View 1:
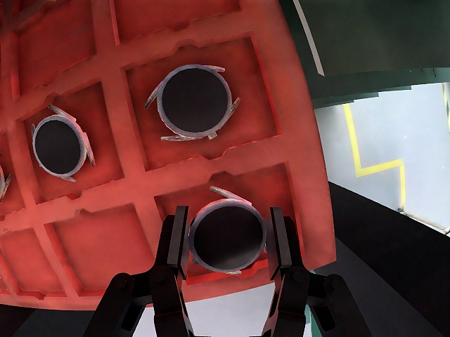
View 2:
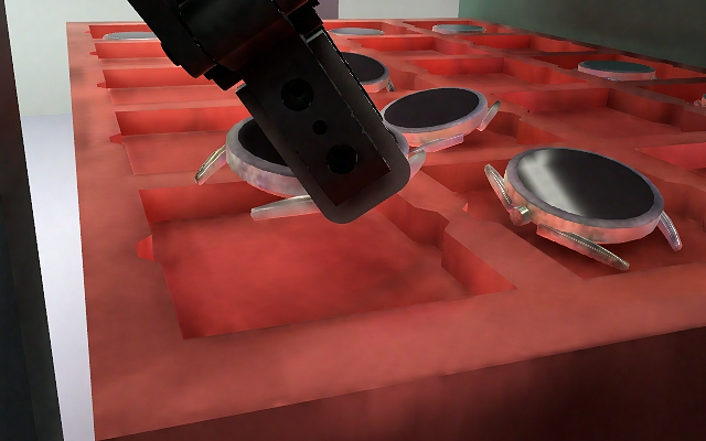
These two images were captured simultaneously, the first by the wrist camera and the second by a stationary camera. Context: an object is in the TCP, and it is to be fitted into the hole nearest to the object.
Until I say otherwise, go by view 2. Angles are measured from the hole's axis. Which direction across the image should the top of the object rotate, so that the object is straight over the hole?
Left
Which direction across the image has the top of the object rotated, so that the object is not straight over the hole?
Right
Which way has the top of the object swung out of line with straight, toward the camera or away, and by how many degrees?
Toward the camera, 8°
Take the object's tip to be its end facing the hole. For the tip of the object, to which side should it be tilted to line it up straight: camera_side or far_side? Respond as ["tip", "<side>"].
["tip", "camera_side"]
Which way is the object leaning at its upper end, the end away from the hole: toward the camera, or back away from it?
Toward the camera
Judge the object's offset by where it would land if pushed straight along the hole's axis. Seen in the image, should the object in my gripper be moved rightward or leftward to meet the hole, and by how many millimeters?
Leftward, 4.0 mm
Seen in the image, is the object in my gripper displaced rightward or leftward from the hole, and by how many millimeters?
Rightward, 4.0 mm
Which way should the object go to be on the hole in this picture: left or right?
left
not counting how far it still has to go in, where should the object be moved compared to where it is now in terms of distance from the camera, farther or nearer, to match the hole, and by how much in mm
nearer, 6.5 mm
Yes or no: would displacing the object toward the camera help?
Yes
